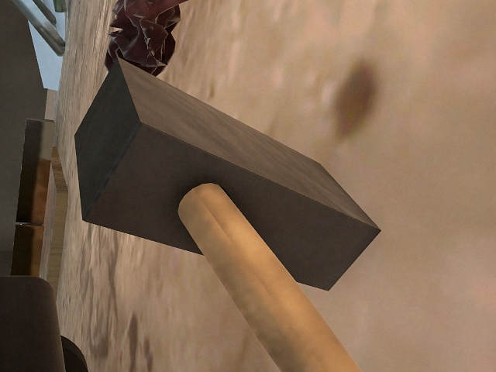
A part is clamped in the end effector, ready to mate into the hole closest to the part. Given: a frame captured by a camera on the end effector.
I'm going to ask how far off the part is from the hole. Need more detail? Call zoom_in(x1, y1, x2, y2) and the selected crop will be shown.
zoom_in(70, 122, 320, 372)
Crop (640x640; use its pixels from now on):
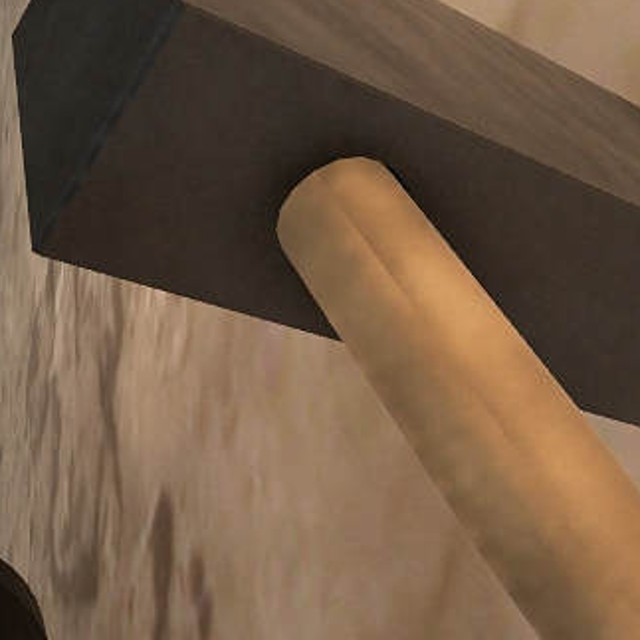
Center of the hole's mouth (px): [347, 217]
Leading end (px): [337, 210]
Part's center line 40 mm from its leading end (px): [631, 619]
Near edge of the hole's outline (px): [324, 167]
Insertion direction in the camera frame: [-0.34, -0.55, 0.76]
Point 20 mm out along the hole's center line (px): [422, 379]
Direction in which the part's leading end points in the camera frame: [-0.51, -0.59, 0.63]
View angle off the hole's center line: 40°
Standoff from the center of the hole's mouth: 2.4 mm
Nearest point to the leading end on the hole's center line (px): [355, 234]
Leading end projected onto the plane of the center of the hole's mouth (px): [329, 193]

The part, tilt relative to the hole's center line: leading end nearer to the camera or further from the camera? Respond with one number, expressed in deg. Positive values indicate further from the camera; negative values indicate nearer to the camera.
-9

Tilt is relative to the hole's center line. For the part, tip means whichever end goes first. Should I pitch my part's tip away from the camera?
Yes.

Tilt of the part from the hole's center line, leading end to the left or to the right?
Left

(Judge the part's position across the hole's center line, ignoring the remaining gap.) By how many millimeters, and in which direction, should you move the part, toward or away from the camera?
3.2 mm away from the camera

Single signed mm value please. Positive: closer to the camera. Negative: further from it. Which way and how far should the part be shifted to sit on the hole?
-3.2
